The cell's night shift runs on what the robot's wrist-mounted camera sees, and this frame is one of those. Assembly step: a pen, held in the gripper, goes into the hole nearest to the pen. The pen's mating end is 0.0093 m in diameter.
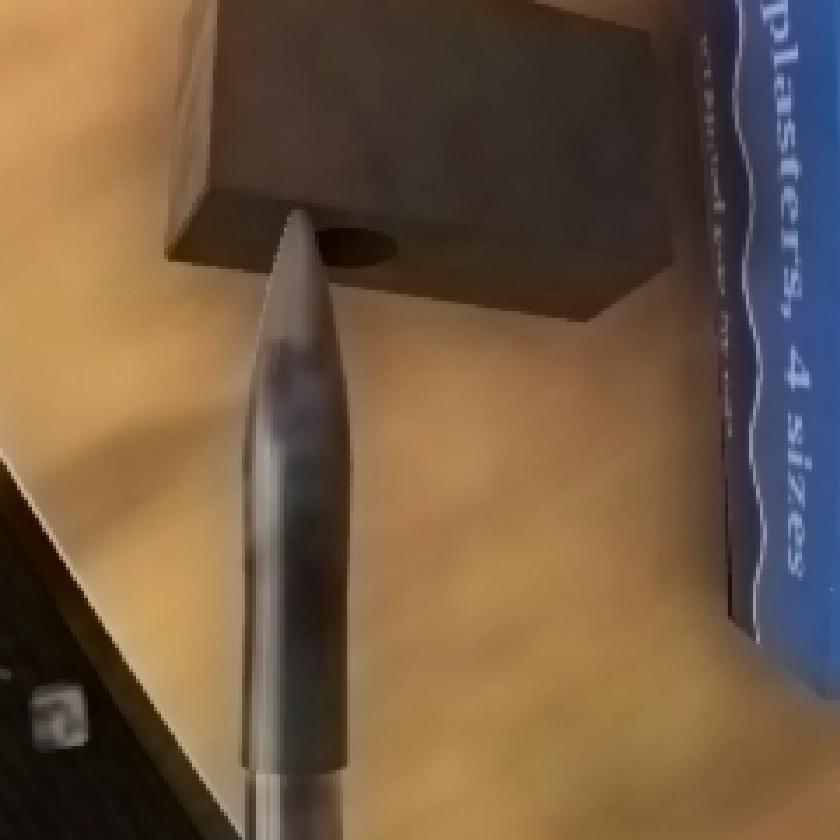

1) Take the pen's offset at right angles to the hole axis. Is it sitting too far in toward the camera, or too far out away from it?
Too far in toward the camera
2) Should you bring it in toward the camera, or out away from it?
Out away from it
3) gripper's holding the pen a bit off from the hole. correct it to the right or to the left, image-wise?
to the right
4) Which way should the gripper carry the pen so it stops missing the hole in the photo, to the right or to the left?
It should carry it to the right.
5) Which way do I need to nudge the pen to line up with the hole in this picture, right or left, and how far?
Right, 4.7 mm
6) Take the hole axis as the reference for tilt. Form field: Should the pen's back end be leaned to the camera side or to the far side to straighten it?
The back end should be leaned 16° to the camera side.
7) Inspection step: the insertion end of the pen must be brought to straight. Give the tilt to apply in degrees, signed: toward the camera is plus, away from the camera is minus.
-16°
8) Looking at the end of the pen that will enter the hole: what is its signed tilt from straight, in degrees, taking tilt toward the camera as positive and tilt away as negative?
16°
